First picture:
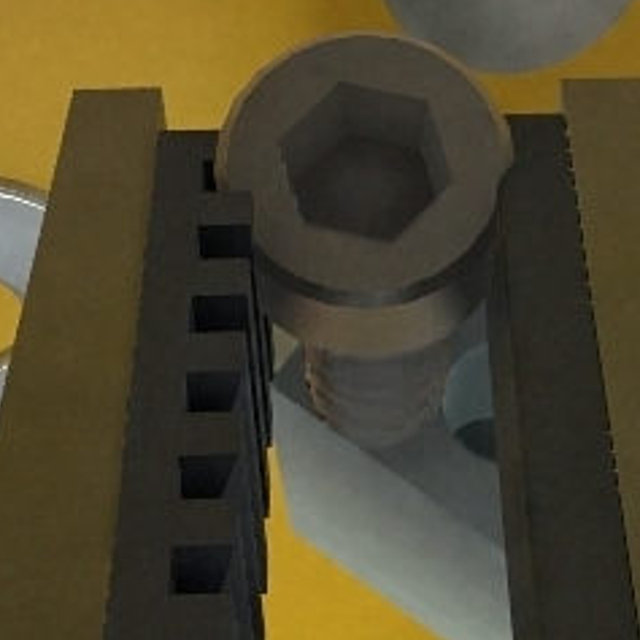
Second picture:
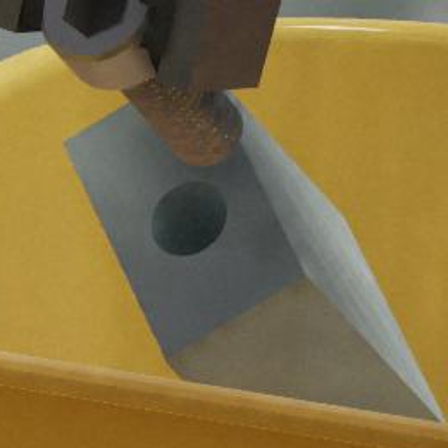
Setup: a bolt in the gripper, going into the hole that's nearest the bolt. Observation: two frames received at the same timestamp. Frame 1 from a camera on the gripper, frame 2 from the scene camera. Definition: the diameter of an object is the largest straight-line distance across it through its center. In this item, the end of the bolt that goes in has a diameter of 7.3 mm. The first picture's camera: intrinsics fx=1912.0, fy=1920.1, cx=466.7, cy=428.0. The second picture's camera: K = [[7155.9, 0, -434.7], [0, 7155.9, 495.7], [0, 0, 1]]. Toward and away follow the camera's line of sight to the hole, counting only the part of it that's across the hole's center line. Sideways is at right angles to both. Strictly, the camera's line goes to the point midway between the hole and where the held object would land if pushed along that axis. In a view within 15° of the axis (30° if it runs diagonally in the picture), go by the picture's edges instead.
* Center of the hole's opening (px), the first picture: (507, 400)
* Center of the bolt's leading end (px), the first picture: (377, 382)
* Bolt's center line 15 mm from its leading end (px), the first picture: (371, 284)
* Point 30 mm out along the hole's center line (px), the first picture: (546, 212)
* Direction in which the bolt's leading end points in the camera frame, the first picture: [-0.03, 0.27, 0.96]
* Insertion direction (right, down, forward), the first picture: [-0.04, 0.28, 0.96]
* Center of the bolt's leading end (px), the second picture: (209, 134)
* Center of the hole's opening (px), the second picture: (188, 218)
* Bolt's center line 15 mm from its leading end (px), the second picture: (151, 67)
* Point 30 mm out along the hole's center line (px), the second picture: (68, 90)
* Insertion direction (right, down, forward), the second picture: [0.45, 0.38, 0.81]
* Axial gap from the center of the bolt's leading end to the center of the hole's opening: 17.0 mm
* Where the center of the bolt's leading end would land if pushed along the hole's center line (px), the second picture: (275, 206)
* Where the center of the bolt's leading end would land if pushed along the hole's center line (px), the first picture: (377, 466)

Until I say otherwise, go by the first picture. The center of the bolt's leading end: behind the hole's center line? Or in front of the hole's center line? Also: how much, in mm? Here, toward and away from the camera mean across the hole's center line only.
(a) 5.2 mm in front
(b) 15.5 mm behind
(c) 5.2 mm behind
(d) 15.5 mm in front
a

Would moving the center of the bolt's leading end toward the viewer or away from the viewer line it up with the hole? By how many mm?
5.2 mm away

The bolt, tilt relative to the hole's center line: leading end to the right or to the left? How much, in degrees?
1° right

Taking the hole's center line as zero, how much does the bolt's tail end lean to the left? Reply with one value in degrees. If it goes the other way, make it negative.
+1

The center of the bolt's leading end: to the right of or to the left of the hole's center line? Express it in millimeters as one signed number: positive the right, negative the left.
-7.6

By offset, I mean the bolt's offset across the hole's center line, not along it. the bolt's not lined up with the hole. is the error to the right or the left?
to the left
